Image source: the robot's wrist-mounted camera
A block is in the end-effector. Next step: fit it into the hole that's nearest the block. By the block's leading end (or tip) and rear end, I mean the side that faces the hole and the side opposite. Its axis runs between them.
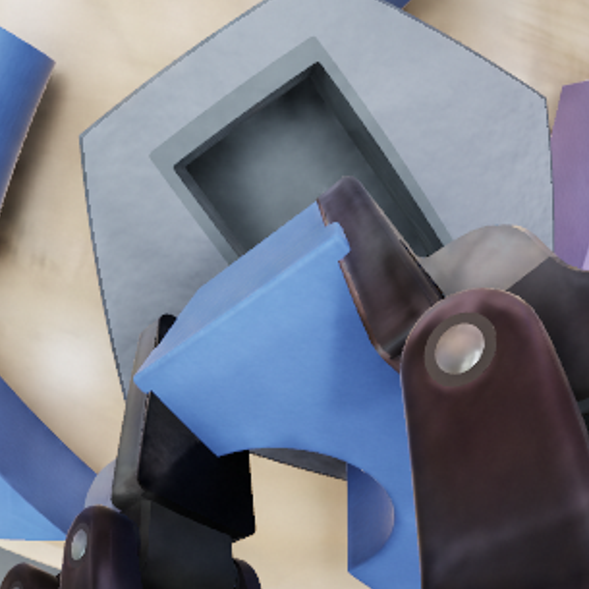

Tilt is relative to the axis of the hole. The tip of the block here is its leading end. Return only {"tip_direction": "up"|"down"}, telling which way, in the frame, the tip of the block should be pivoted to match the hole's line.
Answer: {"tip_direction": "down"}

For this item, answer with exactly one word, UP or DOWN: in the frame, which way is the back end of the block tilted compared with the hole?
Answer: DOWN

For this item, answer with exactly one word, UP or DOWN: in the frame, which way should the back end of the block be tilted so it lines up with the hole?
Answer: UP

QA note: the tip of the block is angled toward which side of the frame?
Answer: Right

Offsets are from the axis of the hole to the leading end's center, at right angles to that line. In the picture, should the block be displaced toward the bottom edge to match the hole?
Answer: No

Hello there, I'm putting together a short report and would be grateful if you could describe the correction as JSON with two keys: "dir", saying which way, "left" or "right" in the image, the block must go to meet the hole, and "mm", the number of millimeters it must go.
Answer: {"dir": "left", "mm": 4.0}

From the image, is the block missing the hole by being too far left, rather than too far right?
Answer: No

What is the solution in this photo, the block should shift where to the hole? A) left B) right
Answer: A

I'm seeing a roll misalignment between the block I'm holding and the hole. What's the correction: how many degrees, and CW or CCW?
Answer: 2° CW

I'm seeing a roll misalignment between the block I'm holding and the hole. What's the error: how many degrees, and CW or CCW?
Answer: 2° CCW

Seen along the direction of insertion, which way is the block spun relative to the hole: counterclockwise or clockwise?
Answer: It's spun counterclockwise.
